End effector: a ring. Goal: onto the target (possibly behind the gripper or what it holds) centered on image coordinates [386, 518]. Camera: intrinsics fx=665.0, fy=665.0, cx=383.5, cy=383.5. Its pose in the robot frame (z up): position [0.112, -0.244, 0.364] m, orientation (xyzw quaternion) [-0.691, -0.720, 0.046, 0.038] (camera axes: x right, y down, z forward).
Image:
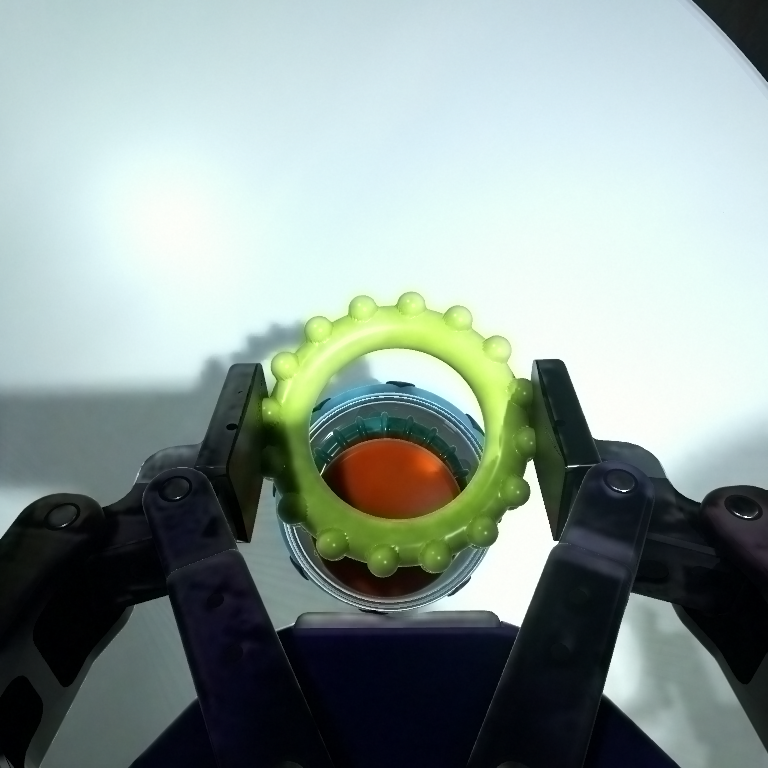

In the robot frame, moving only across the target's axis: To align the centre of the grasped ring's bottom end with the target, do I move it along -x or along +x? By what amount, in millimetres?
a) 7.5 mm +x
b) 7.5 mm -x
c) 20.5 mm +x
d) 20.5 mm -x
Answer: c

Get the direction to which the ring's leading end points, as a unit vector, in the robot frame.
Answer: [0.12, 0.00, -0.99]

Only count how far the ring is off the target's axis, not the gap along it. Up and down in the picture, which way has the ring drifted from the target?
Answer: Up

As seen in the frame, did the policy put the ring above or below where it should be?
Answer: Above

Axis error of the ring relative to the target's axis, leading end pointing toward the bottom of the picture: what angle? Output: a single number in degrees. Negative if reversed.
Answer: 7

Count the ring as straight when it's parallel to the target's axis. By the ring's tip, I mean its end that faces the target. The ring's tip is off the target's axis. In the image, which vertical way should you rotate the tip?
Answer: Up
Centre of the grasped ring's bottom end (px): (396,436)
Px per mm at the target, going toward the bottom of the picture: 4.0
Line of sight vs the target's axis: 5°
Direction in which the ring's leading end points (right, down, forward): [0.01, 0.24, 0.97]

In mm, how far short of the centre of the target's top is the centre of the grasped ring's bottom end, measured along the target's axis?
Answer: Unclear from nearly end-on: about 0 to 18 mm. A look from the side would help.
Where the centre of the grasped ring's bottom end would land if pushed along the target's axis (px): (396,437)
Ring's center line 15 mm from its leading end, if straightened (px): (397,433)
